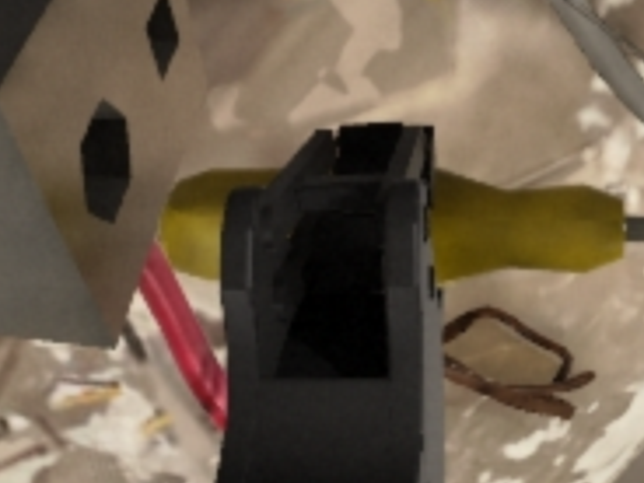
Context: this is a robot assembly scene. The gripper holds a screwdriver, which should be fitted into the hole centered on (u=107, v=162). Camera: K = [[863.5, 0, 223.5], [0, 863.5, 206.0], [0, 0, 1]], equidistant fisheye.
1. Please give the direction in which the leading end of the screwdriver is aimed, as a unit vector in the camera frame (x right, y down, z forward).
[-0.94, 0.00, 0.35]

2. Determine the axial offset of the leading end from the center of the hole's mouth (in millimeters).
10

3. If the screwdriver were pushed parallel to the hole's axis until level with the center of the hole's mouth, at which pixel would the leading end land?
[126, 225]

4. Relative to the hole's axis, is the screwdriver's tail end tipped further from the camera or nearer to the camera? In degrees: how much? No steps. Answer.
4 degrees nearer

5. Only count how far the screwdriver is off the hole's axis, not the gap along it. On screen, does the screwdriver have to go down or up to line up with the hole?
Up

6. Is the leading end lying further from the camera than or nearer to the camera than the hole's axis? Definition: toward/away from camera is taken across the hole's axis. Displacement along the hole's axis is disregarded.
Further

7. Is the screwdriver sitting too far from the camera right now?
Yes
